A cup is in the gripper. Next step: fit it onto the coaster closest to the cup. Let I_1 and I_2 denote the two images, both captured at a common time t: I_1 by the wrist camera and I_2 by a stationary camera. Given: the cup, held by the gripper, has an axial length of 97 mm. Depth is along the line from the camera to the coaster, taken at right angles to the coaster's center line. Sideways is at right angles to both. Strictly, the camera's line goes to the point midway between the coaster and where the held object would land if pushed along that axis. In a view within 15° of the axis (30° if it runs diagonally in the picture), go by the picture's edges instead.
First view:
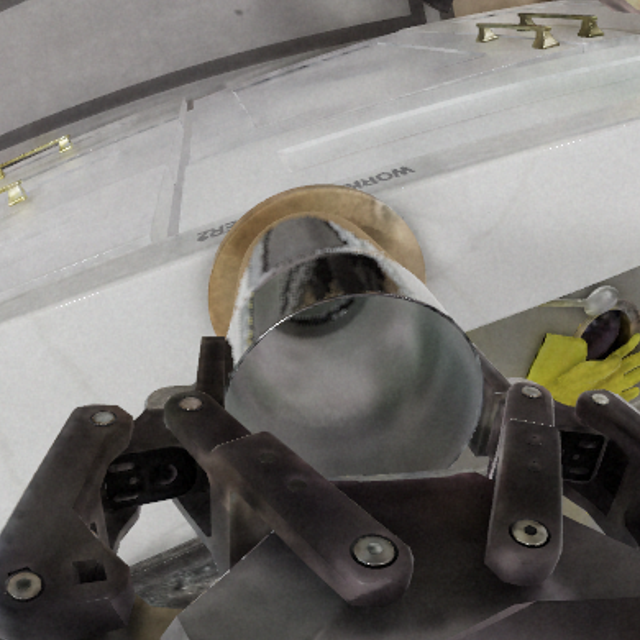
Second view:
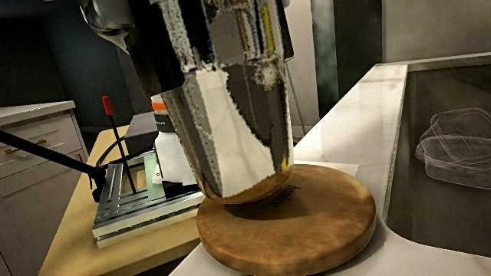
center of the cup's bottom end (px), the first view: [308, 273]
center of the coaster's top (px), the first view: [321, 298]
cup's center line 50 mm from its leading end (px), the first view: [328, 328]
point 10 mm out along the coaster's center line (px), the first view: [326, 309]
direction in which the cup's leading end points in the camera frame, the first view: [-0.01, -0.41, 0.91]
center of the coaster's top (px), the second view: [280, 198]
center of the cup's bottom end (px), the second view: [249, 183]
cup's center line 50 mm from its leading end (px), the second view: [227, 101]
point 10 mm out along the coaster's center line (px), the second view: [278, 182]
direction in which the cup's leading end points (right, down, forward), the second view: [0.24, 0.93, 0.27]
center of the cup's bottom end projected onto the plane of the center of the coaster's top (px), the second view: [251, 196]
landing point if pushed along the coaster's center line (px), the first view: [304, 265]
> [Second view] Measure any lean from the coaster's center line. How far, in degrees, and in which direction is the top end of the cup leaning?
5° to the left
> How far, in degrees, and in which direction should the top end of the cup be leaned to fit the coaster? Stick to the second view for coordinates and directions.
5° to the right
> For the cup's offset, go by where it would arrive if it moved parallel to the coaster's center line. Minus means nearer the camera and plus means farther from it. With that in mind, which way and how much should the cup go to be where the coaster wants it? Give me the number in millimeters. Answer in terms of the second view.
-6.5 mm
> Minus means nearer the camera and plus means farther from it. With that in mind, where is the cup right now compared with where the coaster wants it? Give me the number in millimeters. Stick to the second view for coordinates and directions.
+6.5 mm
